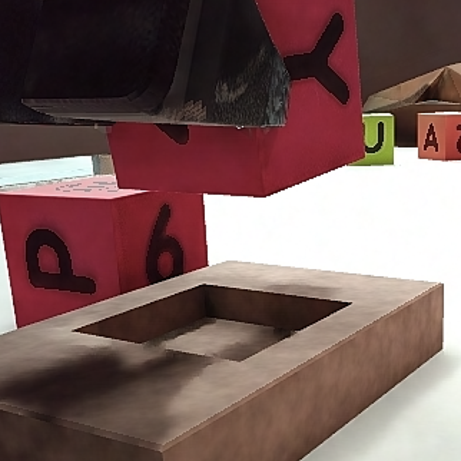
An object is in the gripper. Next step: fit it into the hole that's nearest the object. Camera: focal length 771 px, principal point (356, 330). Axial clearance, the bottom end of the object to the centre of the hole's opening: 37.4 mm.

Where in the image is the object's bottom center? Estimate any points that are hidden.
(245, 173)

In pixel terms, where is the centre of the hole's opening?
(218, 316)

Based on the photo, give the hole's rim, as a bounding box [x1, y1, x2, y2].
[69, 283, 354, 362]

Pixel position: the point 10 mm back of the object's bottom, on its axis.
(241, 137)

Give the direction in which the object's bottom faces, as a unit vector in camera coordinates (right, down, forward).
[0.08, 0.92, 0.39]

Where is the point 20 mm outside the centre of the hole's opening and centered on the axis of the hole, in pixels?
(213, 245)

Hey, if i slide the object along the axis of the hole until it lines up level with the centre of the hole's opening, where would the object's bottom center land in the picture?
(253, 299)

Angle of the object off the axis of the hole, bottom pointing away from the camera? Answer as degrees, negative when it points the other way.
4

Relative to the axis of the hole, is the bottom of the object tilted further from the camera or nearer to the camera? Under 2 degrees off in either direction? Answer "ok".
Further

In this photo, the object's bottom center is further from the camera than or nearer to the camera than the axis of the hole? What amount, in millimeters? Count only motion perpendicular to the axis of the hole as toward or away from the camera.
Further, 15.4 mm

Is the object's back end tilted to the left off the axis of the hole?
Yes
